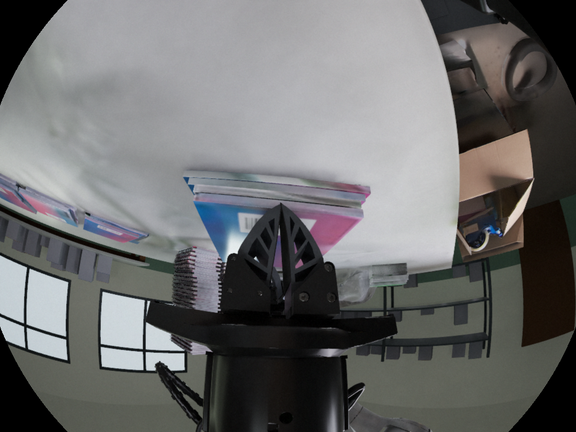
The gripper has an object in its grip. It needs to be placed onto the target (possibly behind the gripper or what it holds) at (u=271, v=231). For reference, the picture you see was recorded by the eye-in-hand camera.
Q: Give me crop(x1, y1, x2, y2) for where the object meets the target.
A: crop(130, 40, 440, 350)
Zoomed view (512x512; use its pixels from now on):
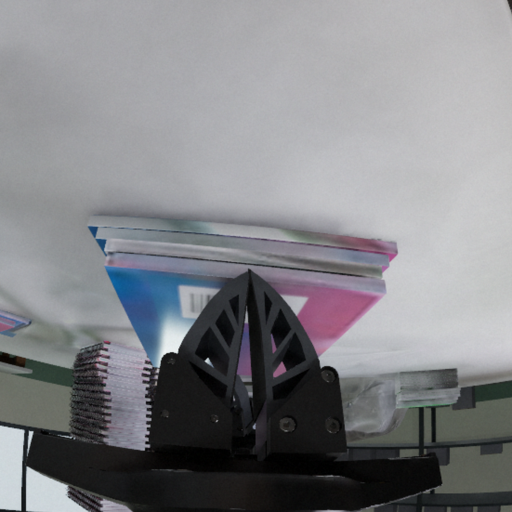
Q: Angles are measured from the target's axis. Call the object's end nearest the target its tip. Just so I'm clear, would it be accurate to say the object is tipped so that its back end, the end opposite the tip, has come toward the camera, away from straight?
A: Yes
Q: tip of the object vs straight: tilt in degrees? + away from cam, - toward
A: +6°
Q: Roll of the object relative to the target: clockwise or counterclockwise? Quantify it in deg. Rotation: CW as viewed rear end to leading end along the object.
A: Clockwise, 1°
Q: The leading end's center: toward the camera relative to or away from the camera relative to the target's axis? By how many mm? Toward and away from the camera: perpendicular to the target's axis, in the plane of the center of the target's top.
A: Can't tell exactly from this view: probably between 19.0 mm toward and 7.0 mm toward. I'd look again from closer, or from another side.
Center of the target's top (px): (234, 316)
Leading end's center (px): (233, 333)
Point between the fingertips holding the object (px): (250, 267)
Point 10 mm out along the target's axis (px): (233, 328)
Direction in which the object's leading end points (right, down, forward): [0.03, -0.89, 0.45]
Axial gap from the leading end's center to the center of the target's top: 16.2 mm
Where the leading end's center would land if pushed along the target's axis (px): (235, 312)
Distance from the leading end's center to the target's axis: 11.4 mm
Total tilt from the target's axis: 6°
